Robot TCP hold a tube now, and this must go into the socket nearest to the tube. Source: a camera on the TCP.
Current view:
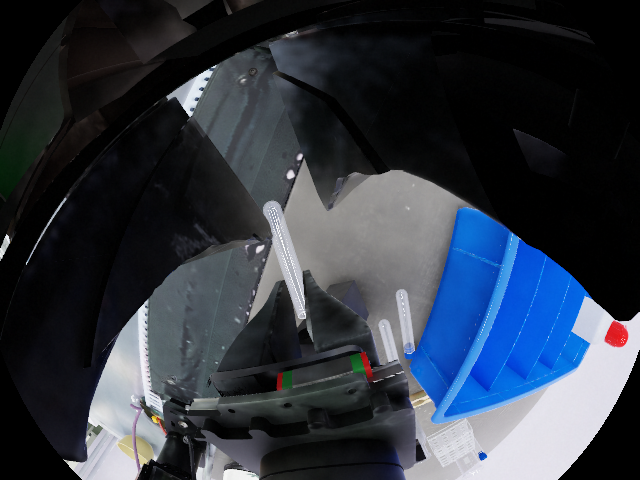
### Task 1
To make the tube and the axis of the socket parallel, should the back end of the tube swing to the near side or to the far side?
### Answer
near side
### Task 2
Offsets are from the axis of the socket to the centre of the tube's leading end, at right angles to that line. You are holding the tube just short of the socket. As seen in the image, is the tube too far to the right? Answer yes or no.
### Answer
Yes
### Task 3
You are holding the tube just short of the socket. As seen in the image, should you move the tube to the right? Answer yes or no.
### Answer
No
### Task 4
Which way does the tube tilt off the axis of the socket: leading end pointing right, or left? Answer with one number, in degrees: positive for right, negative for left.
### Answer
-8
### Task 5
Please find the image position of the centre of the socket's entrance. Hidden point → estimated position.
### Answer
(305, 333)
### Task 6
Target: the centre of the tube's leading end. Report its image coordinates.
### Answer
(306, 314)
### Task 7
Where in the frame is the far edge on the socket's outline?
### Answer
(303, 328)
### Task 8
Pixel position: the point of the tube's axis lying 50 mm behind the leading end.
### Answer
(282, 241)
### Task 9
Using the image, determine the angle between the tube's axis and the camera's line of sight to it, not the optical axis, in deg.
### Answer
68 degrees
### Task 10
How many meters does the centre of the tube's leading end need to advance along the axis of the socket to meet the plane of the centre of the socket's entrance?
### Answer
0.0110 m
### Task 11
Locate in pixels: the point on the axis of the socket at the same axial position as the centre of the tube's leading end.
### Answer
(298, 320)
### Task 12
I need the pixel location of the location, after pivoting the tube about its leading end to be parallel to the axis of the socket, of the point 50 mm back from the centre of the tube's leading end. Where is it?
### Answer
(271, 246)
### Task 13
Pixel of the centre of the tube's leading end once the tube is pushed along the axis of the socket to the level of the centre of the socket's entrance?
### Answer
(313, 327)
